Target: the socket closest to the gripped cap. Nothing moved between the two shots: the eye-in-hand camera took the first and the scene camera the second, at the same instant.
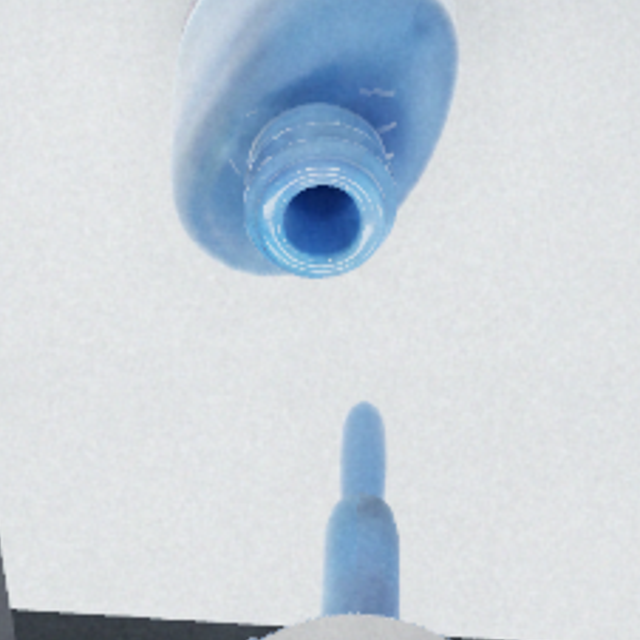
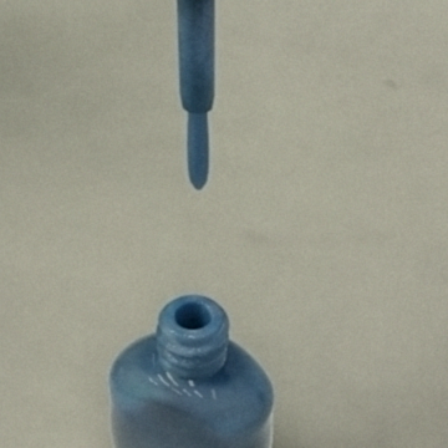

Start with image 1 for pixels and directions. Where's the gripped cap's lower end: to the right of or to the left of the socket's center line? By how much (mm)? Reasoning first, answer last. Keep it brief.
Leading end at (364, 409), socket at (322, 222)
Gap along the axis ≈ 29.7 mm
Pushed straight in, it lands at (345, 220)
Its miss has a component of 23.2 px right
Scale that way ≈ 12.27 px/mm
Offset = 23.2 / 12.27 = 1.9 mm
Answer: 1.9 mm right
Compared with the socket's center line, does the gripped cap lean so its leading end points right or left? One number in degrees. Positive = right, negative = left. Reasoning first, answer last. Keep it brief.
Leading end at (364, 409)
20 mm back along its center line: (360, 581)
If it were straight, that would be at (381, 579)
The difference has a component of 21.3 px left
At about 16.39 px/mm, that's 21.3 / 16.39 = 1.3 mm
Its rear end leans asin(1.3 / 20) = 4° that way, so its leading end points right
Answer: 4
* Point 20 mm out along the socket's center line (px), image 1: (331, 342)
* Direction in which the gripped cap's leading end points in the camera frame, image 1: [0.02, -0.47, 0.88]
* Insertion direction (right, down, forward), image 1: [-0.04, -0.46, 0.89]
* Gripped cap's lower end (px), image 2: (198, 187)
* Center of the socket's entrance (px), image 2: (193, 315)
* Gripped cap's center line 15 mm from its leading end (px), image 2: (197, 96)
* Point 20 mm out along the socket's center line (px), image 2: (194, 228)
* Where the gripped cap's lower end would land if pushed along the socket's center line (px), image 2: (196, 323)
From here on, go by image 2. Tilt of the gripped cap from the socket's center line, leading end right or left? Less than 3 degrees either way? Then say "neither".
neither
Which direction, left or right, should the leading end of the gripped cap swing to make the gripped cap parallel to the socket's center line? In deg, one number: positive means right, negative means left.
-1
